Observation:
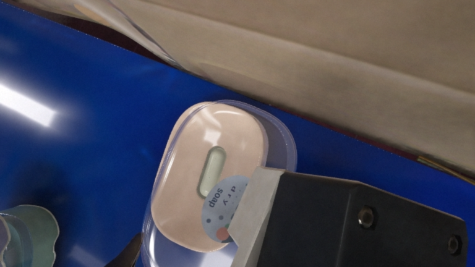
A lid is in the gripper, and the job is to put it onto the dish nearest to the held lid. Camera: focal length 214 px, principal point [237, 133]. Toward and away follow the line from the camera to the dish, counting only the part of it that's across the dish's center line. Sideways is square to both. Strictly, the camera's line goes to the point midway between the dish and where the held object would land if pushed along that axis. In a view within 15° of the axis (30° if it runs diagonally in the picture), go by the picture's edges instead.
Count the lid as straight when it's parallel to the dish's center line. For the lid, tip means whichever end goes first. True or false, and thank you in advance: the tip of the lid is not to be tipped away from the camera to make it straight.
True

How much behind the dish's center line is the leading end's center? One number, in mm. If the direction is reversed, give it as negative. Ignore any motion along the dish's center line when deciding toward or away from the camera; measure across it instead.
-15.9

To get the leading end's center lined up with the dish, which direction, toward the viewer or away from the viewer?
Away

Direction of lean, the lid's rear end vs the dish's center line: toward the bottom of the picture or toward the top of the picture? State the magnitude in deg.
Down, 14.4°

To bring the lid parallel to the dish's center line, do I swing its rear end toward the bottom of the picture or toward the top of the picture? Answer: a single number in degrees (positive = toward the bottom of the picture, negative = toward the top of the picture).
-14.4

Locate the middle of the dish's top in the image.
[205, 174]

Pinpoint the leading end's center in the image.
[221, 191]

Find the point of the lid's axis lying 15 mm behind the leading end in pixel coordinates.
[225, 197]

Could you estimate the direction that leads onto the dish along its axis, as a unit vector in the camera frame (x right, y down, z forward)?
[0.18, 0.11, 0.98]

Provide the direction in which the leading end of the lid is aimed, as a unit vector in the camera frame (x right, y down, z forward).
[-0.26, 0.01, 0.97]

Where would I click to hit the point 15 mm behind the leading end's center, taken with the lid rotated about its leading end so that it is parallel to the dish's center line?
[216, 195]

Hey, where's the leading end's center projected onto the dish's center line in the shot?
[194, 177]

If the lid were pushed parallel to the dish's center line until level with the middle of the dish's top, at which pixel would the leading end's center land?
[228, 187]
